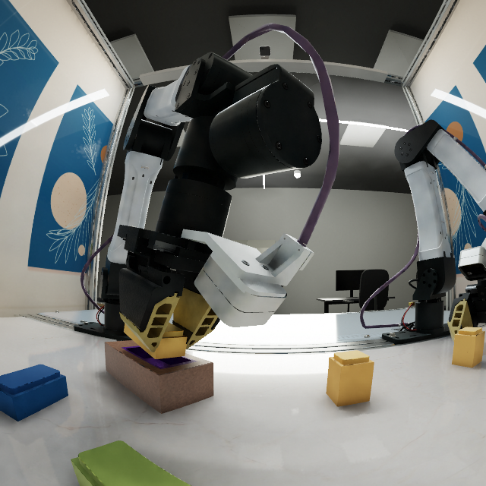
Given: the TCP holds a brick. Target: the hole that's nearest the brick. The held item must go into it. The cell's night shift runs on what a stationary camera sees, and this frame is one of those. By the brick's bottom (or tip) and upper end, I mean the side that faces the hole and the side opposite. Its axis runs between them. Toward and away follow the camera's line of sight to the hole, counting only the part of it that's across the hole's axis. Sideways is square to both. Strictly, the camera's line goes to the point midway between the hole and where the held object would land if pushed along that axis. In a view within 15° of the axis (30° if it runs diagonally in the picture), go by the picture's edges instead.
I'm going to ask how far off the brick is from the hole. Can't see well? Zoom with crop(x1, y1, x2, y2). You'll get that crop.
crop(110, 300, 230, 420)
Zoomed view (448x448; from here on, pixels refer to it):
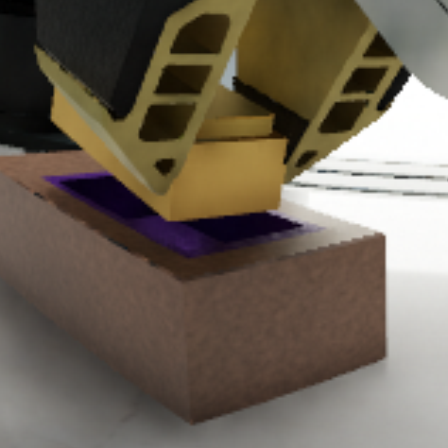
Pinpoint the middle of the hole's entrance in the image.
[172, 204]
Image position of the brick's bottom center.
[156, 164]
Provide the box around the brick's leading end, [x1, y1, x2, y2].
[50, 119, 279, 222]
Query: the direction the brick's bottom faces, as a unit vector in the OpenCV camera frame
[-0.19, 0.98, -0.11]
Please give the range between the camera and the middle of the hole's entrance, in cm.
25.5 cm
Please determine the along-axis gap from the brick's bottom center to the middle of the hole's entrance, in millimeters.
12 mm
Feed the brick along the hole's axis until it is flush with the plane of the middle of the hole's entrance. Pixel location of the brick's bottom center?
[157, 209]
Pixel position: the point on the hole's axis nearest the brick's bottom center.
[171, 160]
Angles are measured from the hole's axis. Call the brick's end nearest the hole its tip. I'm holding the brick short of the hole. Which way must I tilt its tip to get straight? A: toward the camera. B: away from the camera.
A
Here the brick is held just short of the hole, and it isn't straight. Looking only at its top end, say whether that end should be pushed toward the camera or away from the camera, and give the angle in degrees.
Away from the camera, 7°
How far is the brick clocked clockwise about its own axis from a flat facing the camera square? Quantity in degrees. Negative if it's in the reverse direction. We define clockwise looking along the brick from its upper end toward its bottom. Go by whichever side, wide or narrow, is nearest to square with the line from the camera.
-33
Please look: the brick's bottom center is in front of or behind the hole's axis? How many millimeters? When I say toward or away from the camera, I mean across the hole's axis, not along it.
Hard to tell from this view: somewhere between 12 mm in front and 0 mm. I'd look again from closer, or from another side.
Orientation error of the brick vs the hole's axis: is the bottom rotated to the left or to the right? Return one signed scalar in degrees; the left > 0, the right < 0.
8
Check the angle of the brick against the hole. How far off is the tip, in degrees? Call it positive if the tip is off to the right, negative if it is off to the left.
-8°
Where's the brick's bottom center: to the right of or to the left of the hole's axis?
left
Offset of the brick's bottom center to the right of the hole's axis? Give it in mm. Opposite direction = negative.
-4
